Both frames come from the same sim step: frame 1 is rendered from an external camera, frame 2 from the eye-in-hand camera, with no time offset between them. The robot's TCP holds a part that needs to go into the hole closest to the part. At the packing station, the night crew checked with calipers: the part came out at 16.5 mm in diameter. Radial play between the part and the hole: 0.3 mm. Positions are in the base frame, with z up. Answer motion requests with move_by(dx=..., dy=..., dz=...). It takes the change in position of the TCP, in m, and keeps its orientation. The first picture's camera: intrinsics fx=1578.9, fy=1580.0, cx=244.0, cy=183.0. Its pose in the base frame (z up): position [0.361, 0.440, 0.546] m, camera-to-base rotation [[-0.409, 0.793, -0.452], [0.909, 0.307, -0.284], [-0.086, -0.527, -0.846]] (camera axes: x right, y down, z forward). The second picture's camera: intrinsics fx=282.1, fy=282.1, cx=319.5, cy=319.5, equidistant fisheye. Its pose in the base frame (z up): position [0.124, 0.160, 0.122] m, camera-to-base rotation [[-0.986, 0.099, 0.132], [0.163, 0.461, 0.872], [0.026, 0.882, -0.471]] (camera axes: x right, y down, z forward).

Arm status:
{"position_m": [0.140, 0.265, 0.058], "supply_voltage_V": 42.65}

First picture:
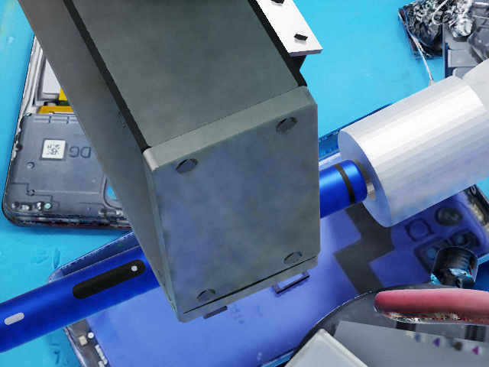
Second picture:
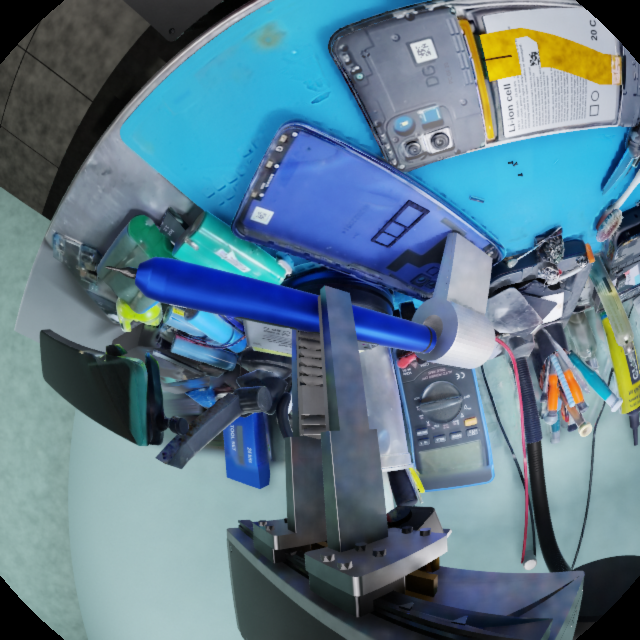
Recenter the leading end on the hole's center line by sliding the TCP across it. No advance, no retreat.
move_by(dx=-0.002, dy=-0.002, dz=-0.007)
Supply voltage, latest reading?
42.65 V
